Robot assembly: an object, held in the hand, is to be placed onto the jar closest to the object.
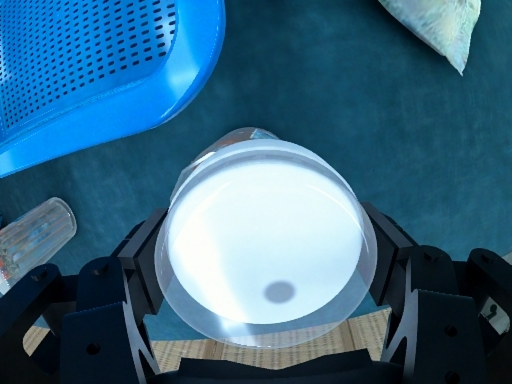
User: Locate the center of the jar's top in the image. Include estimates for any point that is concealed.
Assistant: [232, 216]

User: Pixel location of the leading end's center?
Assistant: [263, 228]

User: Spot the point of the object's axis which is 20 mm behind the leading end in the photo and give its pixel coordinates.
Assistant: [266, 257]

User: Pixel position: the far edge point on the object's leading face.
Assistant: [245, 292]

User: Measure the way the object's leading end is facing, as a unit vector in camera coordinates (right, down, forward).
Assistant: [-0.01, -0.34, 0.94]

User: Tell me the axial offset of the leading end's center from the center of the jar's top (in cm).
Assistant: 1.69

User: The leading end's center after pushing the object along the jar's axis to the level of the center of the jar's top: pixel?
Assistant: [266, 209]

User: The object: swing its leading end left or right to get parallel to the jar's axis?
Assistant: Right

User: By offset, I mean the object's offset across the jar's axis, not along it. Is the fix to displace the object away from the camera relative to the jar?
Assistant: Yes

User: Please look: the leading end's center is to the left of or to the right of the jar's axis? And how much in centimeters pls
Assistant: 1.39 cm right

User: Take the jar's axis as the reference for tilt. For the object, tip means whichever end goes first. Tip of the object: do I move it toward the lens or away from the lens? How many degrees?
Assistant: Toward the lens, 2°

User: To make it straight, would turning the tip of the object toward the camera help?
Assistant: Yes
